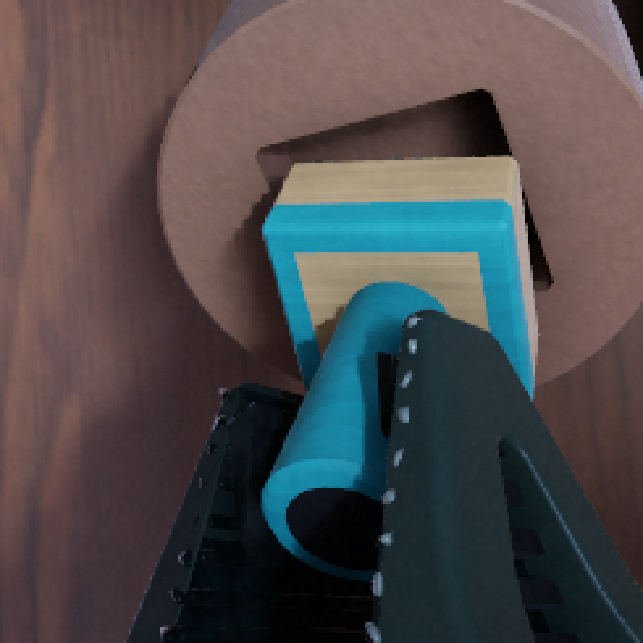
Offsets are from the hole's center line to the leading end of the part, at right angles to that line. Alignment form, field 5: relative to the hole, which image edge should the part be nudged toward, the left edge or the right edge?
Left edge
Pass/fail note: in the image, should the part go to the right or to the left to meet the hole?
To the left
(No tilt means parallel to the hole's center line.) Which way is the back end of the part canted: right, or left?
It's canted left.
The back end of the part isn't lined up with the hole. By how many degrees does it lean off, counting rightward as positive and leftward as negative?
-6°
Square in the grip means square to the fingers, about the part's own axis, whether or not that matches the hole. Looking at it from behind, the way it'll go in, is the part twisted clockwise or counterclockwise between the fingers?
clockwise
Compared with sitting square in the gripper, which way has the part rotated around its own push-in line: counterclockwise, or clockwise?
It has rotated clockwise, by 27 degrees.
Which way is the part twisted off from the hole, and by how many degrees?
Clockwise, 10°
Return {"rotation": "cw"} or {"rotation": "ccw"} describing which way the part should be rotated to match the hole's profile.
{"rotation": "ccw"}
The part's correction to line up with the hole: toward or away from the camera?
Toward
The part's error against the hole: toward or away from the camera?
Away
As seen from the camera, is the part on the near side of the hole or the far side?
far
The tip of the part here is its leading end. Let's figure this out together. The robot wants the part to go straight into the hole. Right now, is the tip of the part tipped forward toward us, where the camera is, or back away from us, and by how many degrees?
Forward toward us, 4 degrees.
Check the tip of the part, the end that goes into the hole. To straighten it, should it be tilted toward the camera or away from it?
Away from it
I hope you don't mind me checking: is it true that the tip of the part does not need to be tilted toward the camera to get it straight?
Yes
